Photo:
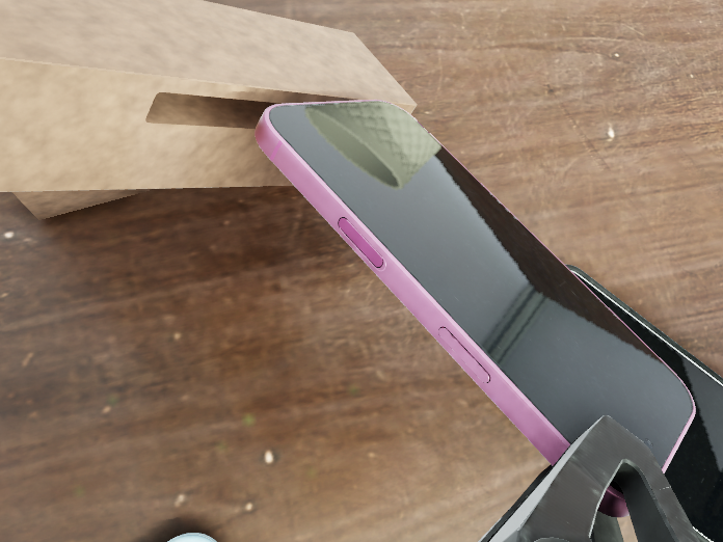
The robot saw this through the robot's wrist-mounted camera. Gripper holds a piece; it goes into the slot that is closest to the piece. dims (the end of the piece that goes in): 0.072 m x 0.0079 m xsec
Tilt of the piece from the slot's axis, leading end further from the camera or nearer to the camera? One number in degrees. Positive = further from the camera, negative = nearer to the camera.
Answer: -7

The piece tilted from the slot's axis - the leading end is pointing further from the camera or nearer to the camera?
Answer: Nearer

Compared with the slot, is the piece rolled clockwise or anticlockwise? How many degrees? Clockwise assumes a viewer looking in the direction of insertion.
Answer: 0 deg

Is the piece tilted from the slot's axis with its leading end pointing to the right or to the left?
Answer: Left

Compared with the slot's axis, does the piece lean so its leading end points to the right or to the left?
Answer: Left

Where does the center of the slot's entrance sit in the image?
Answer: (259, 115)

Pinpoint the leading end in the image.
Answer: (325, 109)

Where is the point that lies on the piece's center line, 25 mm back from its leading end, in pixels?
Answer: (375, 160)

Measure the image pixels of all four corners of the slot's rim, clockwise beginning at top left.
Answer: (157, 91), (349, 109), (335, 133), (144, 122)

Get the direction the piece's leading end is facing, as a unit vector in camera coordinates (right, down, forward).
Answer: [-0.68, -0.69, 0.25]

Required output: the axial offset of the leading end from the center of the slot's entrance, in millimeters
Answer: 13

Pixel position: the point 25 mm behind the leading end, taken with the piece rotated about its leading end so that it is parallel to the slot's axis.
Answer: (367, 160)

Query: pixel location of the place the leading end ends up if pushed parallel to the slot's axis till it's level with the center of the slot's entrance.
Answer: (304, 83)
